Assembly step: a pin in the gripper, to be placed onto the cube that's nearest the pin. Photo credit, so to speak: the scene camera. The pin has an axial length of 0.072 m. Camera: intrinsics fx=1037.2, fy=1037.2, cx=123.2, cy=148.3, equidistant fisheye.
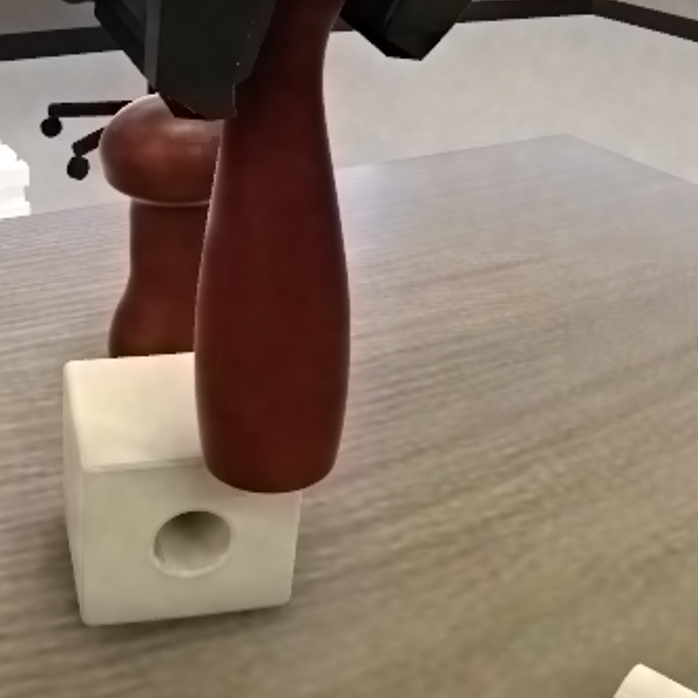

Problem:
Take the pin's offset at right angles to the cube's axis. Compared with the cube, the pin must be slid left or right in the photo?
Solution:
Left
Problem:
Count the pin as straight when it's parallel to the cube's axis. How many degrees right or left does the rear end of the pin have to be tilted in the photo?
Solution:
2° right.
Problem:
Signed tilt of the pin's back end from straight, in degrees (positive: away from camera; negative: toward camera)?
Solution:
+2°
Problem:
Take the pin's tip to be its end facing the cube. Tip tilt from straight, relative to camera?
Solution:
2° toward the camera.
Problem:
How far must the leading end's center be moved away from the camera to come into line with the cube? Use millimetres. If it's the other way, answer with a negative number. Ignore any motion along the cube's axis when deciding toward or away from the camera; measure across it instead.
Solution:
15.8
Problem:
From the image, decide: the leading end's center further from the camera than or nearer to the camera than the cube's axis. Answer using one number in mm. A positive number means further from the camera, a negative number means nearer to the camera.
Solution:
-15.8
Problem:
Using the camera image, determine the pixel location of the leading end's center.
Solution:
(269, 459)
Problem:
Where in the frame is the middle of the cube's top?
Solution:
(177, 399)
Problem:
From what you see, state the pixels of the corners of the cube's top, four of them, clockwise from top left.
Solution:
(62, 358), (254, 343), (309, 444), (82, 466)
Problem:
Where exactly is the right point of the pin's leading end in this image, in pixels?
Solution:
(336, 459)
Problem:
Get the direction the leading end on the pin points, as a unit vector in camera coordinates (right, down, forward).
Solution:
[0.04, 0.96, 0.27]
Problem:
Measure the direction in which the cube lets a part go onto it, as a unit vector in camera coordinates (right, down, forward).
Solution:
[0.00, 0.95, 0.30]
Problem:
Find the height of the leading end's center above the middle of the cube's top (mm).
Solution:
1.2 mm
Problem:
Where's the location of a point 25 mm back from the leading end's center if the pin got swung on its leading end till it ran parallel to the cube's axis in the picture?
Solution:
(281, 280)
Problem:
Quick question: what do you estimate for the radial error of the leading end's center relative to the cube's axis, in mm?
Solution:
20.2 mm
